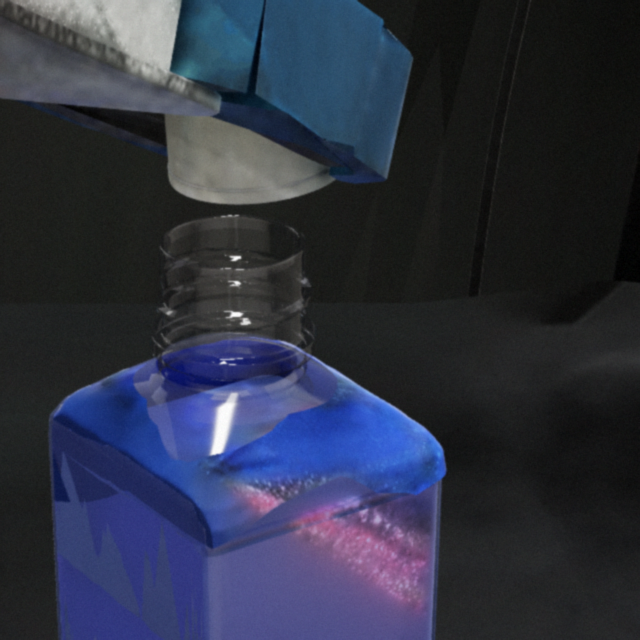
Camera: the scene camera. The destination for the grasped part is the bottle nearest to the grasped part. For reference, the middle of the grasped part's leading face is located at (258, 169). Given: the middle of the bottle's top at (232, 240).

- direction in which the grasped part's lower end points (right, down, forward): [0.09, 0.90, 0.44]
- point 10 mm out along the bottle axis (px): (231, 199)
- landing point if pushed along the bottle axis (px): (258, 233)

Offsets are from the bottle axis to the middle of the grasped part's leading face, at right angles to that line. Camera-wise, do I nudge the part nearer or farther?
nearer

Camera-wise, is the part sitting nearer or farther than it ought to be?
farther

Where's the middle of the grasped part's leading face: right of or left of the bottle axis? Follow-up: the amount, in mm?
right, 6 mm

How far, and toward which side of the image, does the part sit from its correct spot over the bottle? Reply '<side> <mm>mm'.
right 6mm

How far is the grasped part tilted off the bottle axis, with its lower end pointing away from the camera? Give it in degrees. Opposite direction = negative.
1

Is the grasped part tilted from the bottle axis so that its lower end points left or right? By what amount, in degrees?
right, 5°

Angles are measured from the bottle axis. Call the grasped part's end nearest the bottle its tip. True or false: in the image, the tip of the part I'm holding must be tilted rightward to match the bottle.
False
